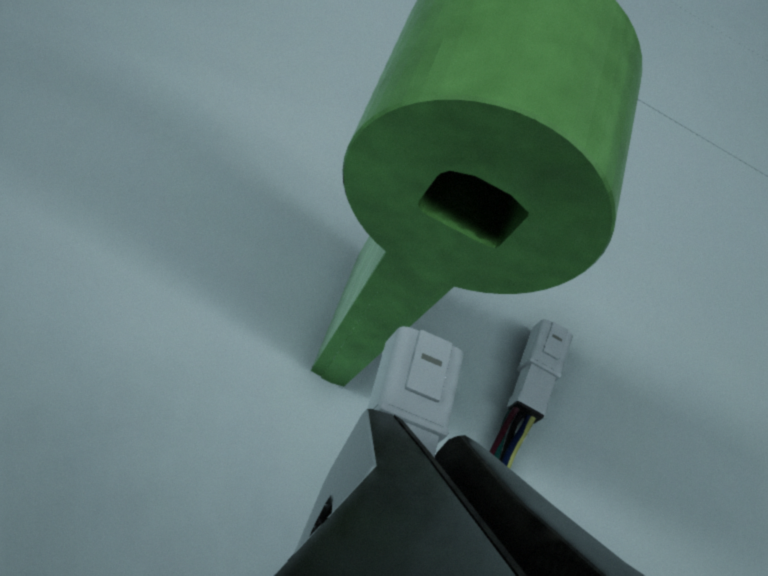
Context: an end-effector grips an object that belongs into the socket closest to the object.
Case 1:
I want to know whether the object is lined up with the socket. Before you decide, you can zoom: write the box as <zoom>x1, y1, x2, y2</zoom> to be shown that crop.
<zoom>180, 90, 610, 520</zoom>
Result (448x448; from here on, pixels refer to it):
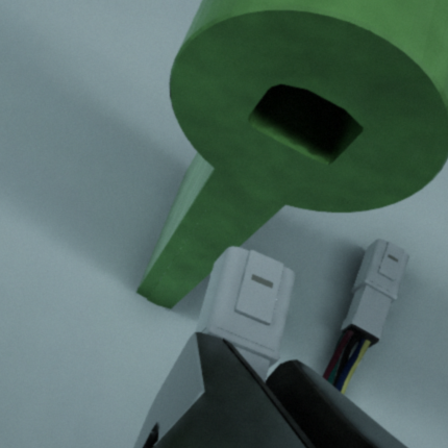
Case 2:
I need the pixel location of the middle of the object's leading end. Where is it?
(256, 267)
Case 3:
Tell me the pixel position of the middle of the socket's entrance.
(305, 123)
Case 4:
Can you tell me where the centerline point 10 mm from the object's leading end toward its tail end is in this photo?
(238, 326)
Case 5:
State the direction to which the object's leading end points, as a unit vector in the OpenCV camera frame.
[0.27, -0.77, 0.57]
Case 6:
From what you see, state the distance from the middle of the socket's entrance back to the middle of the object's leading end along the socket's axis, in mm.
27.4
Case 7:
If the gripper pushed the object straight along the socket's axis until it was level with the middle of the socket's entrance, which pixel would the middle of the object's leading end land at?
(300, 130)
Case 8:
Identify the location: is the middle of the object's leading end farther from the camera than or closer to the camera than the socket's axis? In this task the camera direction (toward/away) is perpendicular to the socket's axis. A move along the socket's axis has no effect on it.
Farther
